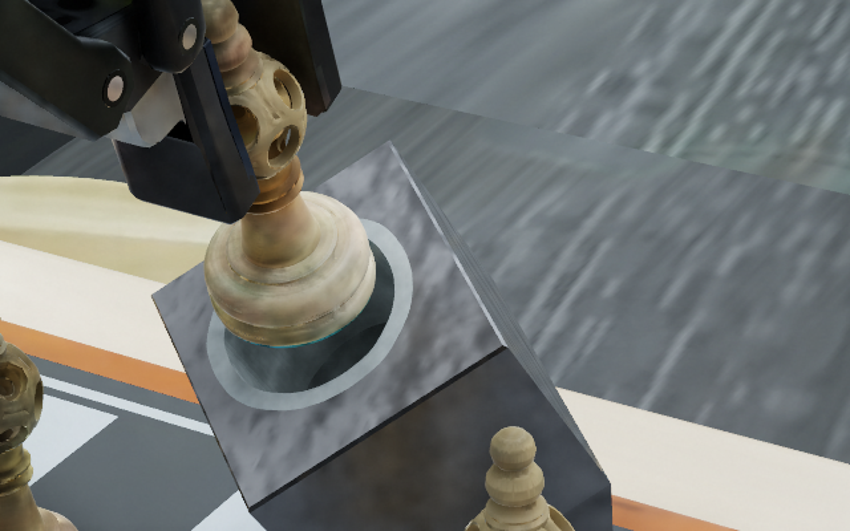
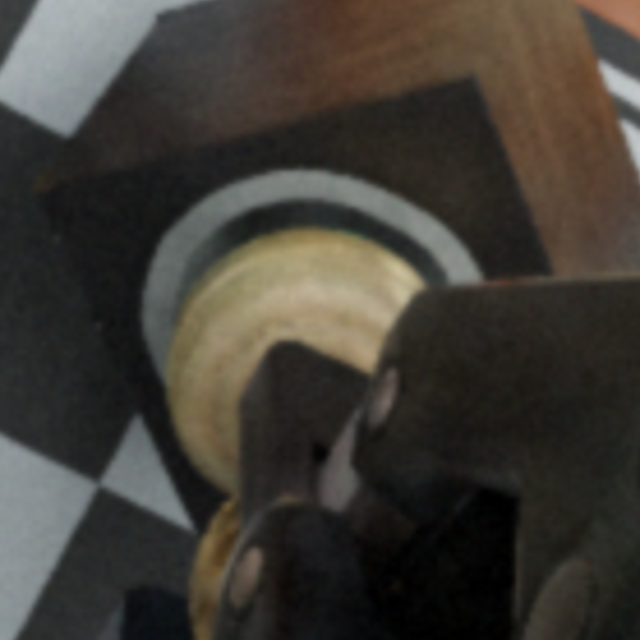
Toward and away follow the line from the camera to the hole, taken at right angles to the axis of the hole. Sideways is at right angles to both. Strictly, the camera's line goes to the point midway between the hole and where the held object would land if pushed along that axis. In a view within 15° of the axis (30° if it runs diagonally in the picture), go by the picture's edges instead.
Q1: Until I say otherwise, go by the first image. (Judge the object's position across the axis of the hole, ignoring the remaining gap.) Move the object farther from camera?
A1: No
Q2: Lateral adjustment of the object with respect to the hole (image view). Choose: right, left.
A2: Left
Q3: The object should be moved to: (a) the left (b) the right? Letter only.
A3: a
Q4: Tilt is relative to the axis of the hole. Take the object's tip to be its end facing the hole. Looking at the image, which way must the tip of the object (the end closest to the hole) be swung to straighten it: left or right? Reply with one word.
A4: right
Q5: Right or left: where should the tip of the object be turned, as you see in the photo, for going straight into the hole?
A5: right
